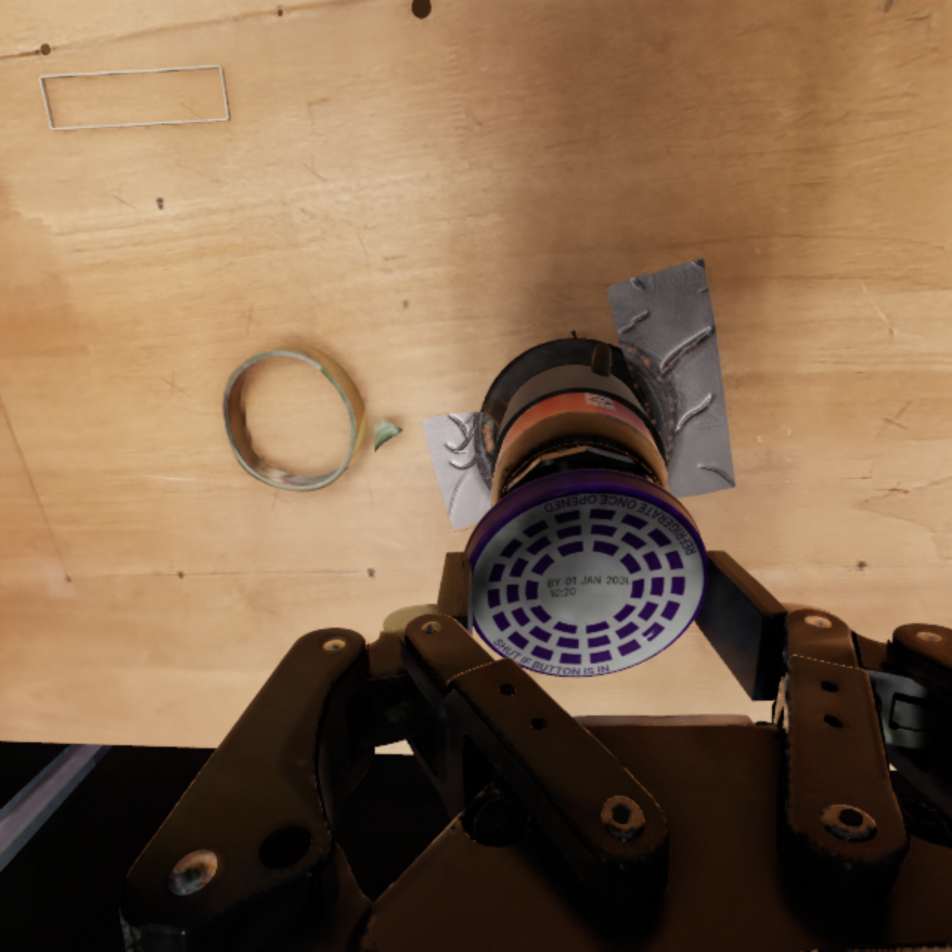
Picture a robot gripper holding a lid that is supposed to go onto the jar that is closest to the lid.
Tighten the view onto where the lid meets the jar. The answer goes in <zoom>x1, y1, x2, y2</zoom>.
<zoom>460, 280, 860, 680</zoom>
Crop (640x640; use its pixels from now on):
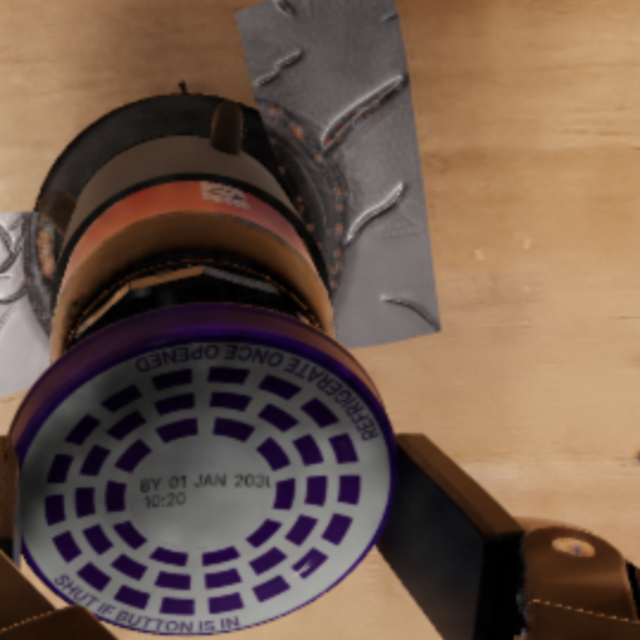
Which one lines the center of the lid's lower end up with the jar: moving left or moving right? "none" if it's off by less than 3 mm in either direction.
none
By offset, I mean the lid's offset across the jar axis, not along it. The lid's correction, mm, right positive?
1.6 mm
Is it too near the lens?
Yes
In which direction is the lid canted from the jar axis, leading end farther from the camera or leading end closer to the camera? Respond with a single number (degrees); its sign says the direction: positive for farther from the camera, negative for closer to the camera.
-11
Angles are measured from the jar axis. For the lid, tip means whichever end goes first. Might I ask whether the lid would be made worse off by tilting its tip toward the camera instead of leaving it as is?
Yes
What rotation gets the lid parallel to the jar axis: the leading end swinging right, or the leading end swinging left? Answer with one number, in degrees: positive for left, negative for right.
-6
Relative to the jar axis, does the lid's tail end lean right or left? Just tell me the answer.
Right
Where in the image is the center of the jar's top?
[196, 407]
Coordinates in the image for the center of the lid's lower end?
[193, 469]
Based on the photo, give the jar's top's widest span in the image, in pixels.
282 px
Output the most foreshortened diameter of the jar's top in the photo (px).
250 px
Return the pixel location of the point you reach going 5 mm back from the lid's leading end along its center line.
[198, 487]
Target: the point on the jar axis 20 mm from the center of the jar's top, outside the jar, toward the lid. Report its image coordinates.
[200, 449]
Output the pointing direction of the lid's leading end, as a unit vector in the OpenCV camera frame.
[0.00, -0.49, 0.87]
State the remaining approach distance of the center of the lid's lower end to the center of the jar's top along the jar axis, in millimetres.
40.7 mm
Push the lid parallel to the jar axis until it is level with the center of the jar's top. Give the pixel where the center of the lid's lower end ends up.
[185, 377]
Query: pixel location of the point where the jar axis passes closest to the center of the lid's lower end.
[206, 504]
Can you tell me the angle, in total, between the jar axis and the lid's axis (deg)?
12°
